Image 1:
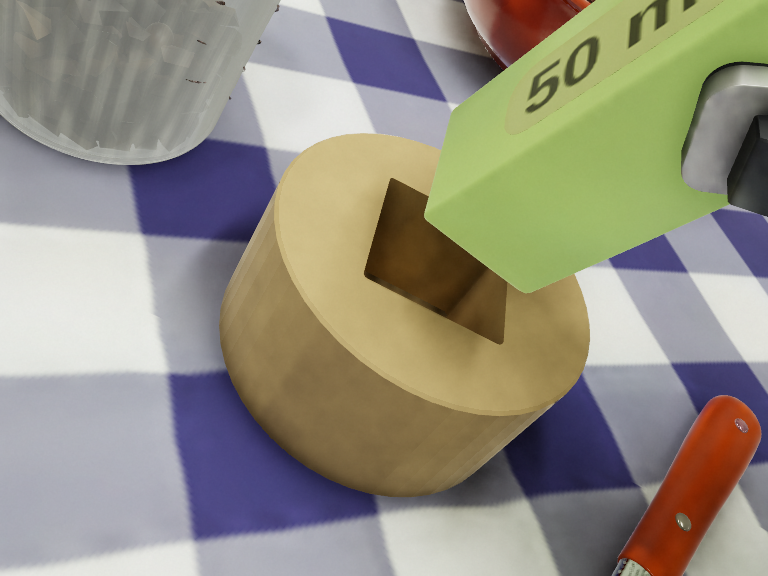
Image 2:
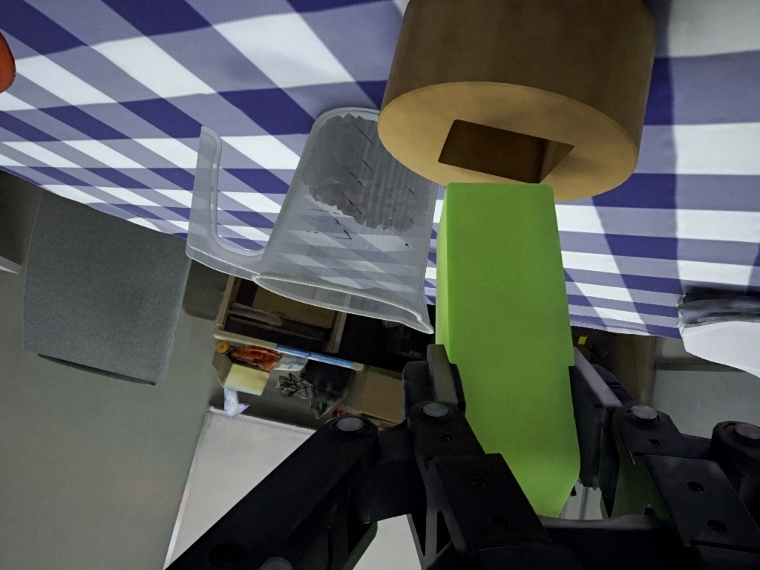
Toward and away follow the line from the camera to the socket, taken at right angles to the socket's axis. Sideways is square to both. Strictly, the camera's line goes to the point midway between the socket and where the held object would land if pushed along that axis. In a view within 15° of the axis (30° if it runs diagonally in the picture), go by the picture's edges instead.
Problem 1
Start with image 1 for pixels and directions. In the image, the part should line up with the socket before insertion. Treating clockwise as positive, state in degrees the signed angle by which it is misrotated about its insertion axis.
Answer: -3°

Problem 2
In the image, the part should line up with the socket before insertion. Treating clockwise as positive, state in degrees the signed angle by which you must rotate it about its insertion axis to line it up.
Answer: +3°

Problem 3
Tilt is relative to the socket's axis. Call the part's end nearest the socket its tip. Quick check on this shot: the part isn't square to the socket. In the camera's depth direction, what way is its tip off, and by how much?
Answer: Away from the camera, 6°

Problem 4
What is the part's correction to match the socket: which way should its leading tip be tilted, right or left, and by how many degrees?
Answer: Right, 18 degrees

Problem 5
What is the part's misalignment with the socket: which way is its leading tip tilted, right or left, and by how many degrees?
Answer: Left, 18 degrees

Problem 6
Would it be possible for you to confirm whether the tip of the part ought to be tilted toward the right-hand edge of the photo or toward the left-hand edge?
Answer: It ought to be tilted toward the right-hand edge.
